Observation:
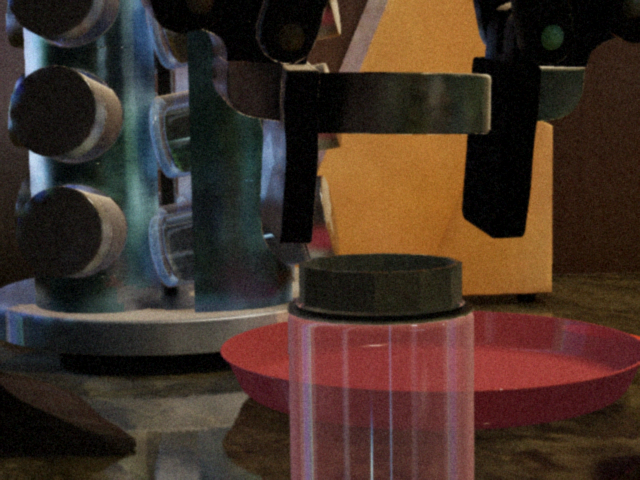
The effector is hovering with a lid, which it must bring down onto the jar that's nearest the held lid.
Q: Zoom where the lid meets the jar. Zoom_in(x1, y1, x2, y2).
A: zoom_in(210, 20, 570, 380)
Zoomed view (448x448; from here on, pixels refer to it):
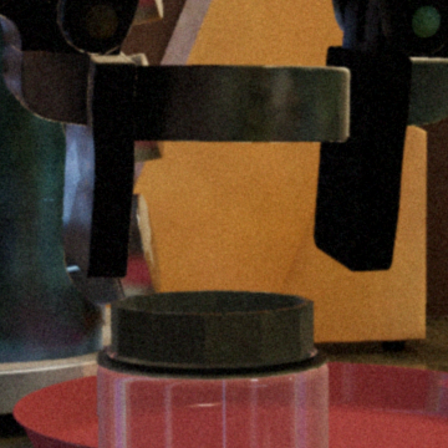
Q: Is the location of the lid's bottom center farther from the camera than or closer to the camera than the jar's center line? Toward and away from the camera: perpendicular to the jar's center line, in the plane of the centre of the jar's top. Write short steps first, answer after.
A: Bottom at x=224, y=140, jar at x=211, y=301
Gap along the axis ≈ 30.0 mm
Pushed straight on, it lands at x=226, y=308
Its miss has a component of 6.8 px closer to the camera
Scale that way ≈ 0.67 px/mm
Offset = 6.8 / 0.67 = 10.1 mm
Answer: Closer
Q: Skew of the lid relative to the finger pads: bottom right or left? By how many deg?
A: 0°
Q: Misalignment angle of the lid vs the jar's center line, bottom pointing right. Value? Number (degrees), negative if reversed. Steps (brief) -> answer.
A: Bottom at x=224, y=140
10 mm back along its center line: x=225, y=83
If it were straight, that would be at x=224, y=83
The difference has a component of 1.2 px right
At about 5.68 px/mm, that's 1.2 / 5.68 = 0.2 mm
Its top leans asin(0.2 / 10) = 1° that way, so its bottom points left
Answer: -1
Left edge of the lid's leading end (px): x=102, y=139
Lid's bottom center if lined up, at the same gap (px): x=209, y=139
